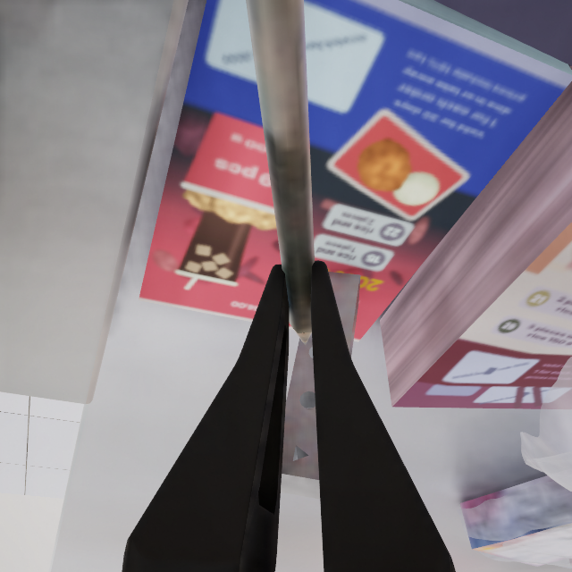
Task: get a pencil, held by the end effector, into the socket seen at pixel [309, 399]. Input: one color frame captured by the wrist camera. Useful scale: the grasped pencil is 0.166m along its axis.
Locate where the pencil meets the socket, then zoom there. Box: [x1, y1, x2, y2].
[230, 300, 380, 450]
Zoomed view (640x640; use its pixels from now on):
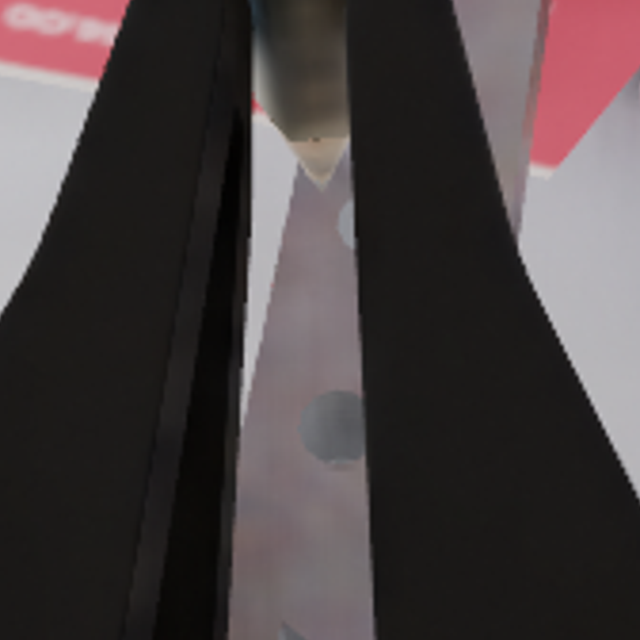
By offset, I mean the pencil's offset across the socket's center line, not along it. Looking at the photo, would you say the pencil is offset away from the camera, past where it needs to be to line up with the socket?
Yes
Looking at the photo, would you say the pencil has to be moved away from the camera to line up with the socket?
No
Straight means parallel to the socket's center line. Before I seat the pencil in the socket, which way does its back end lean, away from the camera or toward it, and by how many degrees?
Toward the camera, by 6 degrees.
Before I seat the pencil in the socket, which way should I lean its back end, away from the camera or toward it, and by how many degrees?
Away from the camera, by 6 degrees.
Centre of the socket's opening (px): [338, 426]
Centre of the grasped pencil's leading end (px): [322, 193]
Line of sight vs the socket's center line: 26°
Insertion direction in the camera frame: [0.07, 0.62, 0.78]
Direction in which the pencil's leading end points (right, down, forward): [0.07, 0.54, 0.84]
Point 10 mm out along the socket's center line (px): [334, 367]
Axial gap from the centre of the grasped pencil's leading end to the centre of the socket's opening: 19.2 mm
